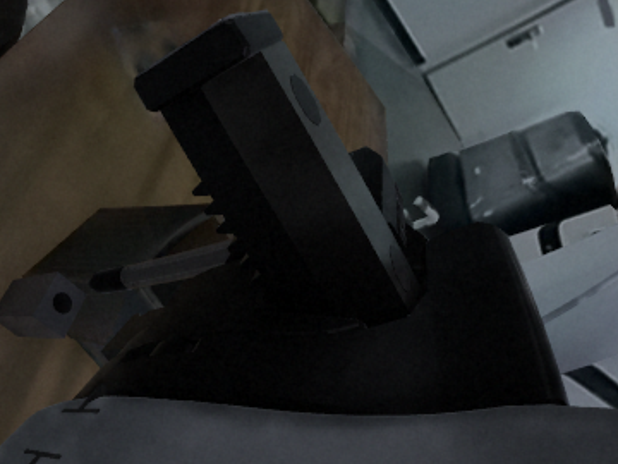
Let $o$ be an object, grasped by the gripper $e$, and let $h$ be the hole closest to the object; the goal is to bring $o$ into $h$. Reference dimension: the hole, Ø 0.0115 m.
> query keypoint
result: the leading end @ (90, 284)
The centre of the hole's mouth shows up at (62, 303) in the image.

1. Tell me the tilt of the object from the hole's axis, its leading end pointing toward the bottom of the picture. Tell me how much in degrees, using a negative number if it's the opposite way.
0

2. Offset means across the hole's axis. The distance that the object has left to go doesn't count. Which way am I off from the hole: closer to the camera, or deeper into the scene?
Closer to the camera.

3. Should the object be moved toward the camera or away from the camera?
away from the camera

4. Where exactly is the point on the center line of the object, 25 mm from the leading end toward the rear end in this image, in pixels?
(121, 278)

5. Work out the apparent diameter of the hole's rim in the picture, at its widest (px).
22

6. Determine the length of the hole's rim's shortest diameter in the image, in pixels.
19

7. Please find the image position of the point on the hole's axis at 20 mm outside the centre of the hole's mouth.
(82, 301)

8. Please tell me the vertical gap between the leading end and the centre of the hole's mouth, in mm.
33.9

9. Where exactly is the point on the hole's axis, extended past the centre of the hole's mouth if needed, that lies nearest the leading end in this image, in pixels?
(98, 299)

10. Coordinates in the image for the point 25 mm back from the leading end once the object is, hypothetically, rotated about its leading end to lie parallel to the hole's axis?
(122, 279)
